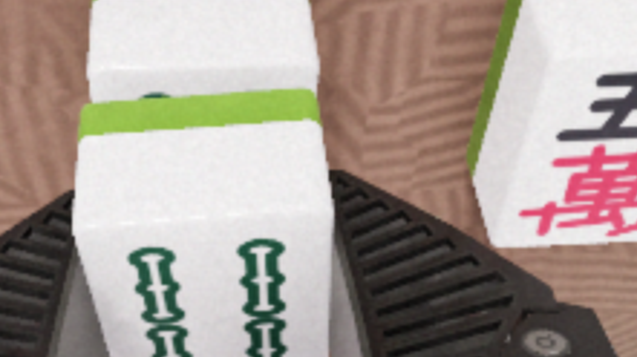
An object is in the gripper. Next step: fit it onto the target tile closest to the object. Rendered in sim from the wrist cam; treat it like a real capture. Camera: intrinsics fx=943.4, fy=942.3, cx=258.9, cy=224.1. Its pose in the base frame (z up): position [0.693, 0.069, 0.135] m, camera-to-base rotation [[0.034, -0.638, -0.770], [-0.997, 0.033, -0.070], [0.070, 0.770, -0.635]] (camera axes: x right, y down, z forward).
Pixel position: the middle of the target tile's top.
x=206, y=176

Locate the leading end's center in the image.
x=210, y=198

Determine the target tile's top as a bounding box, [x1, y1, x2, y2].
[84, 62, 322, 267]

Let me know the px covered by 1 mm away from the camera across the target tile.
4.0

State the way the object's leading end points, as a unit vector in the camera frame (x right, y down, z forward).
[-0.07, -0.77, 0.63]

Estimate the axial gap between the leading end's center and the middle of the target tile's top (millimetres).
3.5 mm

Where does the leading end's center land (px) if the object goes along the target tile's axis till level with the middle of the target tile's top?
x=209, y=183

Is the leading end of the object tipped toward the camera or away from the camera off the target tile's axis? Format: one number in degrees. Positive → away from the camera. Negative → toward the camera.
0

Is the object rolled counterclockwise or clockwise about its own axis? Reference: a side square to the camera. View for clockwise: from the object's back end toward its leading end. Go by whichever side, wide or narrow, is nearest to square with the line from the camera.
counterclockwise

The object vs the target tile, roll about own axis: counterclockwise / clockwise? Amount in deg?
counterclockwise, 4°

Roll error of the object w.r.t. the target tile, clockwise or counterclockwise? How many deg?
counterclockwise, 4°

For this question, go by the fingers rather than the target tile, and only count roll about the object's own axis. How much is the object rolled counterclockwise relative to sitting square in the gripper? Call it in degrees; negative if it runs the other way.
0

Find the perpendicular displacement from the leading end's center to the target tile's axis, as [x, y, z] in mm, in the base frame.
[1.8, 0.5, 0.0]

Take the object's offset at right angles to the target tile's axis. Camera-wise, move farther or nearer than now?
Nearer

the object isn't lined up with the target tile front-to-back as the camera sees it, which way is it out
back, away from the camera

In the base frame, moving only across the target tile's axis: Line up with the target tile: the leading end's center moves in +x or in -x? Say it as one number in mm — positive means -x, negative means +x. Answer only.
-1.8

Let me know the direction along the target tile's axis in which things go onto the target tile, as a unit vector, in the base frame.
[0.00, 0.00, -1.00]

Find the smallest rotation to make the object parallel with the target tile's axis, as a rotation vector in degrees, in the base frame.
[0, 0, 0]

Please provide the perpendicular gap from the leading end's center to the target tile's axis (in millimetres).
1.8 mm
